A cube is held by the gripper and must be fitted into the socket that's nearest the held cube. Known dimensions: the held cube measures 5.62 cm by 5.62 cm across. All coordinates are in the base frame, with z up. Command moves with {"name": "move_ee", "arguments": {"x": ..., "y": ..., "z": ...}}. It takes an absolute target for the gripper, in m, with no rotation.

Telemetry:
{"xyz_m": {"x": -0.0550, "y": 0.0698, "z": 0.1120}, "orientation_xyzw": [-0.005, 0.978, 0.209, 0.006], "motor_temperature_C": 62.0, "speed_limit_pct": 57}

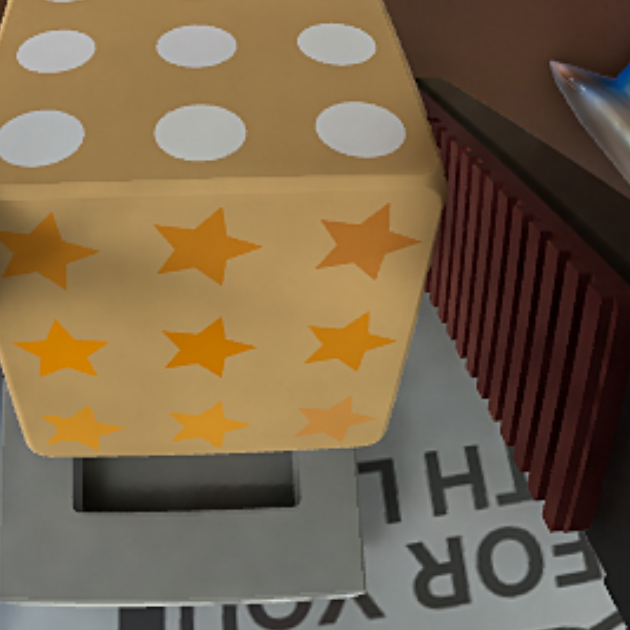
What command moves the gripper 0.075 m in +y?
{"name": "move_ee", "arguments": {"x": -0.0550, "y": 0.1448, "z": 0.1120}}
